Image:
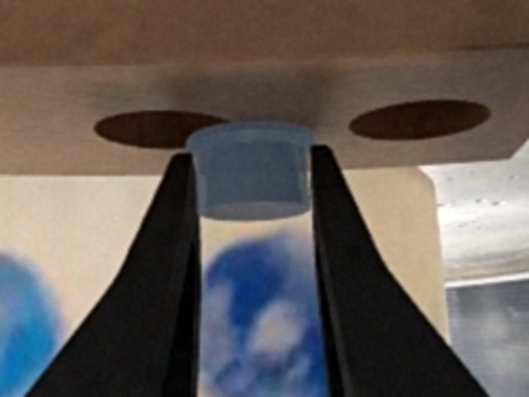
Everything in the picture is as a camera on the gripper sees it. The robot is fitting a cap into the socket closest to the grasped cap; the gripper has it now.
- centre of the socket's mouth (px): [165, 131]
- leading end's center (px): [251, 139]
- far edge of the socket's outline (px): [169, 149]
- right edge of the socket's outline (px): [239, 131]
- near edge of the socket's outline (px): [162, 110]
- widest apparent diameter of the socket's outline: 145 px
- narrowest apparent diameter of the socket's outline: 39 px
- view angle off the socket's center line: 74°
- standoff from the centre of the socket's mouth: 0.9 mm
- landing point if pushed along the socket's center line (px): [251, 134]
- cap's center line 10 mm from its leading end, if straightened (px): [252, 194]
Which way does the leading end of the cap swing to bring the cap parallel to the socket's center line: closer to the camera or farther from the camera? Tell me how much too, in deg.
0°
